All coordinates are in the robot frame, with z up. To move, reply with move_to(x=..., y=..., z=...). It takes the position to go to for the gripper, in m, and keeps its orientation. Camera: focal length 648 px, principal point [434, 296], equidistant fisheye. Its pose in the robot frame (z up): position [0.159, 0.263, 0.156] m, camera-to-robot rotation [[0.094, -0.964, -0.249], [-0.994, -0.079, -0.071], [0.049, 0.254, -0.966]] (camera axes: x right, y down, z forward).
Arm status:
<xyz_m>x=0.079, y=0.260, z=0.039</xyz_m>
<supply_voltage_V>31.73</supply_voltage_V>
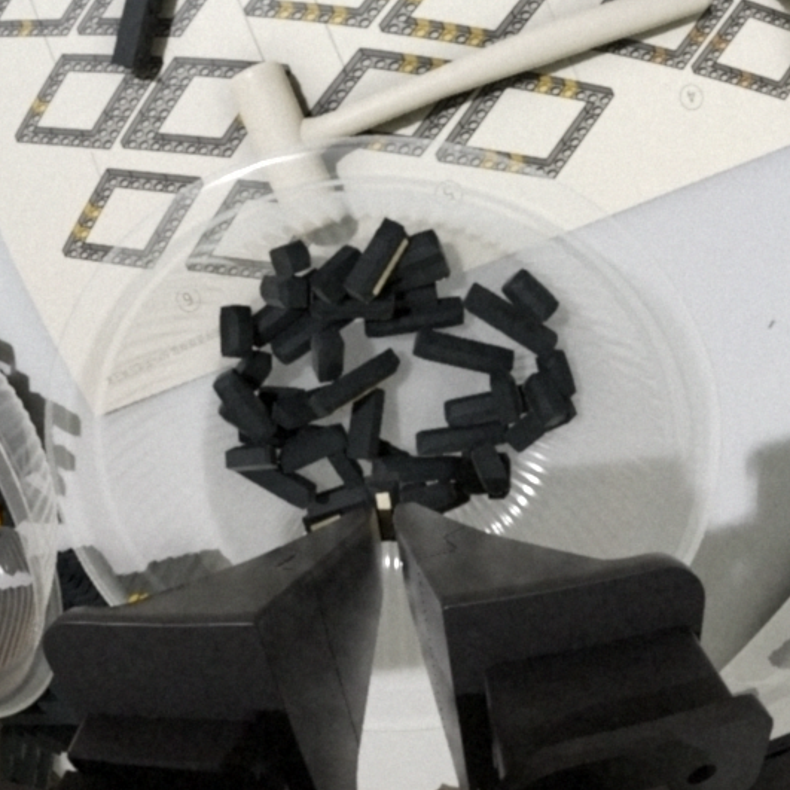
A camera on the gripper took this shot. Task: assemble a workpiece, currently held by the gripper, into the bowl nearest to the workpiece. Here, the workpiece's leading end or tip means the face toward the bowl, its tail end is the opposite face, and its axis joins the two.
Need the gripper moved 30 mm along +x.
move_to(x=0.109, y=0.260, z=0.039)
